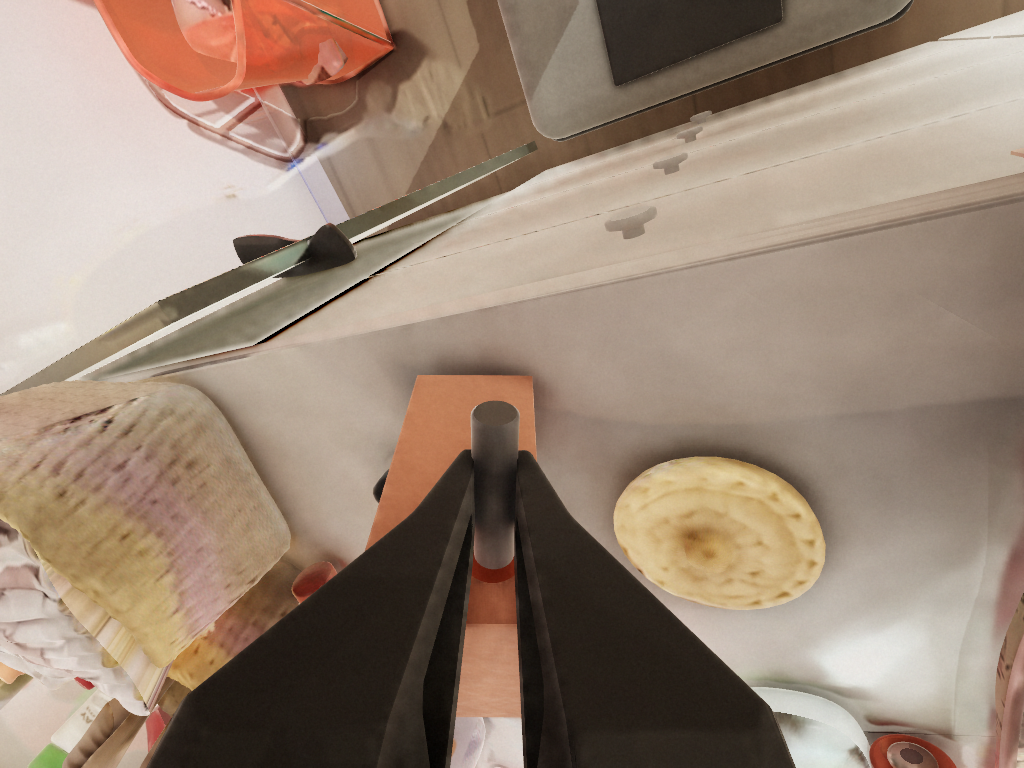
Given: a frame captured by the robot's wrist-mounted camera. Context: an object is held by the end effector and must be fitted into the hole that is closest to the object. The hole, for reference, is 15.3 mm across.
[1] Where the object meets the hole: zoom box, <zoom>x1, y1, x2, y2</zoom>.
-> <zoom>360, 430, 610, 680</zoom>
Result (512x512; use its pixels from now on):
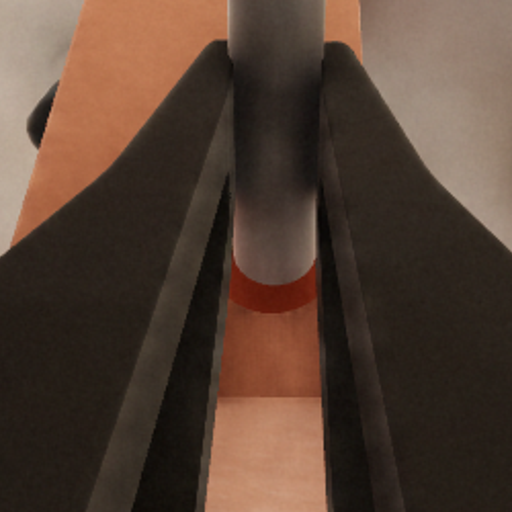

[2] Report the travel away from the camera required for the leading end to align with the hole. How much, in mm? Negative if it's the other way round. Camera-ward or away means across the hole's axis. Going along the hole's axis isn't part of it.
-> 2

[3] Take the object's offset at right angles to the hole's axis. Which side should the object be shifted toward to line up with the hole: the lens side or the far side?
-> the far side

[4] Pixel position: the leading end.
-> [274, 258]

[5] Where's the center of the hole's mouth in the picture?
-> [273, 260]

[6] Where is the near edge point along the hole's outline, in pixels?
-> [274, 313]

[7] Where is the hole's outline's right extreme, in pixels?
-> [333, 257]

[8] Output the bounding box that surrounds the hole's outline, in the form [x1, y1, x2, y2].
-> [212, 212, 333, 313]

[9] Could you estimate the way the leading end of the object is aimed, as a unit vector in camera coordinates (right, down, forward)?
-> [-0.02, 0.85, 0.53]

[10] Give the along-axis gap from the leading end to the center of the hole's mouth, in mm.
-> 4 mm

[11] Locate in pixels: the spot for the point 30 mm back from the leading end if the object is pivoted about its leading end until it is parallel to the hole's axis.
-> [270, 79]

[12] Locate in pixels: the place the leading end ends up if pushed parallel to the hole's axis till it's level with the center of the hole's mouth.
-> [275, 276]

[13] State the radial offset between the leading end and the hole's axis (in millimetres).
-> 2 mm
